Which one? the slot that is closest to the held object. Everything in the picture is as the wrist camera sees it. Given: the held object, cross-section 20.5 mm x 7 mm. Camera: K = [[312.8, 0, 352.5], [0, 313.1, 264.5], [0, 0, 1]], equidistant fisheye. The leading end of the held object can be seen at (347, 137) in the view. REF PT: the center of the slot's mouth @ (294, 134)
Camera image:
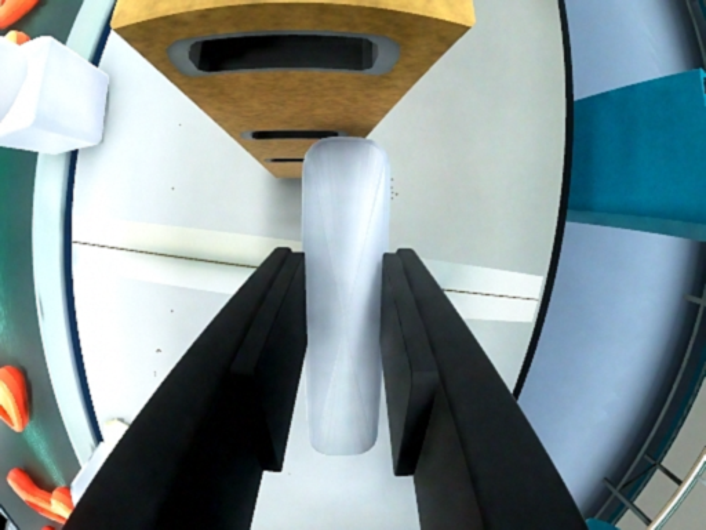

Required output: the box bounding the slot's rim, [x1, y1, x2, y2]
[250, 130, 339, 139]
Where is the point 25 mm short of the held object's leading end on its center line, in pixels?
(345, 242)
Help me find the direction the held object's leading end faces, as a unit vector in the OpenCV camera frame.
[0.02, -0.99, -0.16]
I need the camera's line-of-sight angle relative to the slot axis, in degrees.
77
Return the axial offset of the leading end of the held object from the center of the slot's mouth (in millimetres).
1.3
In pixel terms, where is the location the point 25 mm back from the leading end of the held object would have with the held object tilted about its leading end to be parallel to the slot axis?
(345, 242)
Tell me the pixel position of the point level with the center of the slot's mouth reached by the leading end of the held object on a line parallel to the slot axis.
(347, 132)
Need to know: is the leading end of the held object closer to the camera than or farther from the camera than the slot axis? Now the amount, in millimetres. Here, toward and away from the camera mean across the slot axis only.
3.5 mm closer
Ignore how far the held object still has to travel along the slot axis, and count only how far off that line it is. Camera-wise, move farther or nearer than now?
Farther
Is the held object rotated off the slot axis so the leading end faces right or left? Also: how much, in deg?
0°
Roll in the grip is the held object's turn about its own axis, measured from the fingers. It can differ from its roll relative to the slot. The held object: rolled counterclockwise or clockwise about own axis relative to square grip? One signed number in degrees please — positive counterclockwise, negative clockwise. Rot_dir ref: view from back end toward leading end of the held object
-5
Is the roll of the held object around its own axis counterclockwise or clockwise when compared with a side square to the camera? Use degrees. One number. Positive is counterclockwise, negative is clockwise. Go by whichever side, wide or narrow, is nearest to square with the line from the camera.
-3
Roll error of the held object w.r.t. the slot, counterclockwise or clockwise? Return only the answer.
counterclockwise
